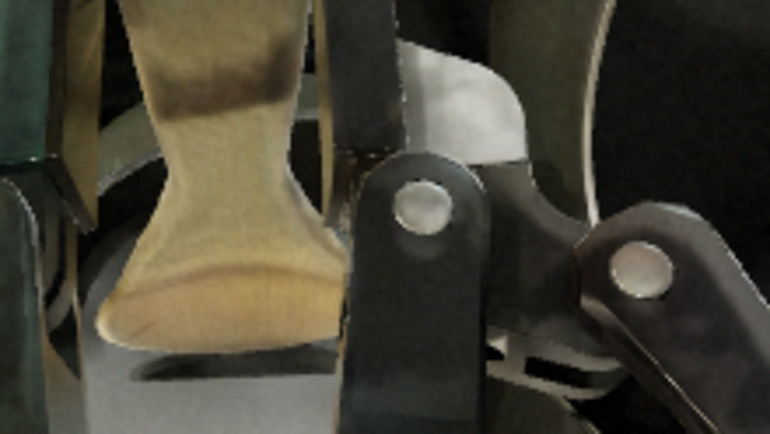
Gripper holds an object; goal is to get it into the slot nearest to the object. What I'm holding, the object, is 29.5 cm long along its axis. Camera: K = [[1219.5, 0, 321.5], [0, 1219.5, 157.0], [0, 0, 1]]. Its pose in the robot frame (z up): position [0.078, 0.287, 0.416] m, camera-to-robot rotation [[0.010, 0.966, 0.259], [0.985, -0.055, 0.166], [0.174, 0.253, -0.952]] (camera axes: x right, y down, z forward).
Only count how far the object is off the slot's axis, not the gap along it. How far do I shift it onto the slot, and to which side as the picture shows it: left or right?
4 mm to the right
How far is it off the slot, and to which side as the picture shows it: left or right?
4 mm to the left
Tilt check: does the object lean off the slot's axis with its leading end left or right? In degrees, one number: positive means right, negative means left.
11.0
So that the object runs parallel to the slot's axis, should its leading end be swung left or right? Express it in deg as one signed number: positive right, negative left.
-11.0
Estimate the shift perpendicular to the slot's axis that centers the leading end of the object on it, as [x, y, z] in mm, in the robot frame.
[2.0, 3.8, 1.0]
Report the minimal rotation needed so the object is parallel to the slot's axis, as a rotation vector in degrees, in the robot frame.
[-9, 2, -6]
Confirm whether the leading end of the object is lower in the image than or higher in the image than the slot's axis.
higher
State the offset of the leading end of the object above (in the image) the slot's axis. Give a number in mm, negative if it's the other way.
2
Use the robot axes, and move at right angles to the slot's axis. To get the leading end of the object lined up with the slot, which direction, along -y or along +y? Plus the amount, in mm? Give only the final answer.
+y, 4 mm
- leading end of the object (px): x=242, y=342
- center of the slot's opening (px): x=249, y=360
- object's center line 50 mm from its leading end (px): x=238, y=291
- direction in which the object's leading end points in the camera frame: [-0.04, 0.37, 0.93]
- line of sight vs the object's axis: 13.2°
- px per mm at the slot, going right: 3.7
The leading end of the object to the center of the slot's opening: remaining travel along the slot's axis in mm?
Unclear from this far: about 8 to 42 mm. A closer look would help.
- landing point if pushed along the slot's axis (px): x=234, y=352
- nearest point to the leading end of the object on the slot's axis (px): x=258, y=350
